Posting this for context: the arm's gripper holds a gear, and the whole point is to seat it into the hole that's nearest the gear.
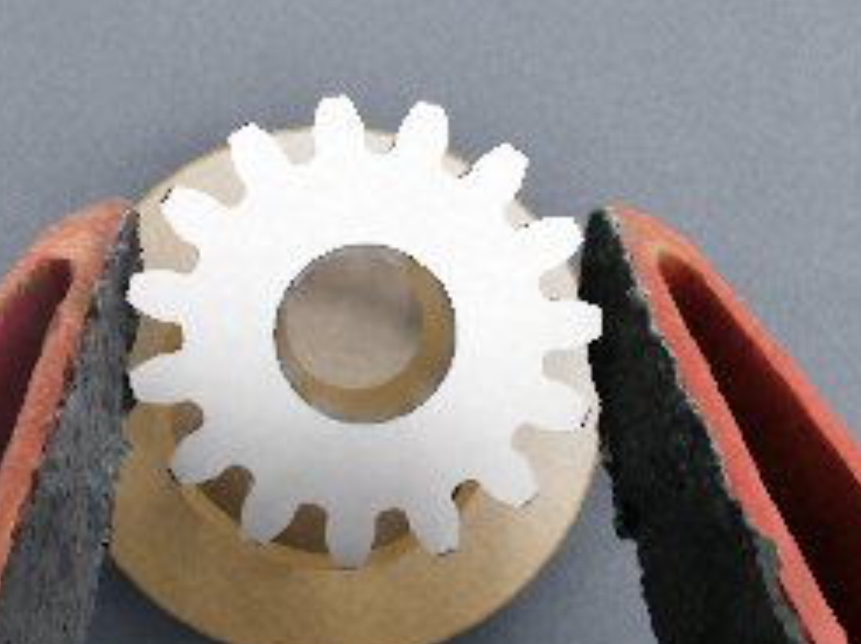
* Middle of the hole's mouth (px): (328, 400)
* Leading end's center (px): (354, 321)
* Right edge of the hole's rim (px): (505, 398)
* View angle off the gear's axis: 3 degrees

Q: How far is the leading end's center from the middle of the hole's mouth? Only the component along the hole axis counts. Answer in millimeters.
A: Unclear when looking along the axis: about 22 to 36 mm. A look from the side would help.
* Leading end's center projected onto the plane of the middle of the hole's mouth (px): (355, 323)

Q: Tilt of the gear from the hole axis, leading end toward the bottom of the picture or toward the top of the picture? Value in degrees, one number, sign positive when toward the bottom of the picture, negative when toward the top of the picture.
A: -3

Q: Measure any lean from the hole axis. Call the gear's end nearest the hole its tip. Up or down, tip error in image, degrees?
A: Up 3°

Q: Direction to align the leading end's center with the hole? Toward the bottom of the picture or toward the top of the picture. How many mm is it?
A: 10.6 mm down
